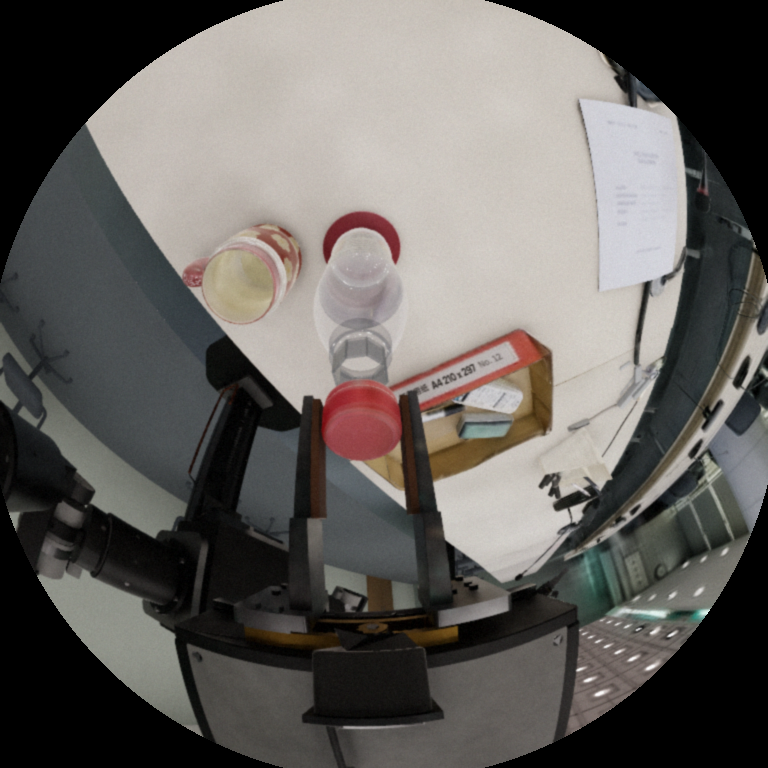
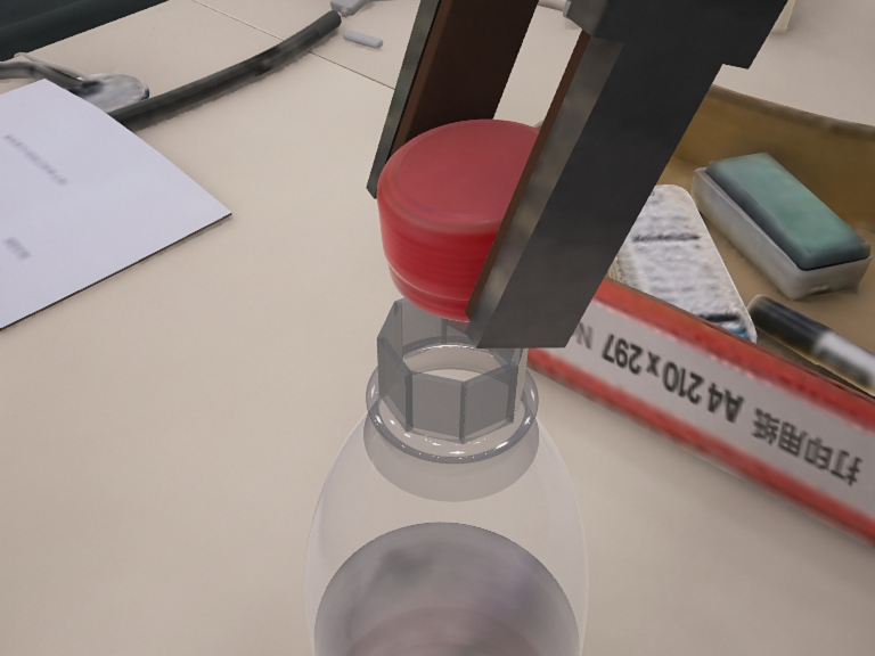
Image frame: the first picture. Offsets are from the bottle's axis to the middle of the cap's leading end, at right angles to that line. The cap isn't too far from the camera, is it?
Yes, it is.

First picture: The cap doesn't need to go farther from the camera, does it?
No, it doesn't.

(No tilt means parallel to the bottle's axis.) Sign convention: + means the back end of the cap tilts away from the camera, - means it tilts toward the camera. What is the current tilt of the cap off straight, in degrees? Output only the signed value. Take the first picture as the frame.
-6

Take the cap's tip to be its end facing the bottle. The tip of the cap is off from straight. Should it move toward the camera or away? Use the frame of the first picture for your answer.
toward

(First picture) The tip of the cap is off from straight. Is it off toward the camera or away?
away
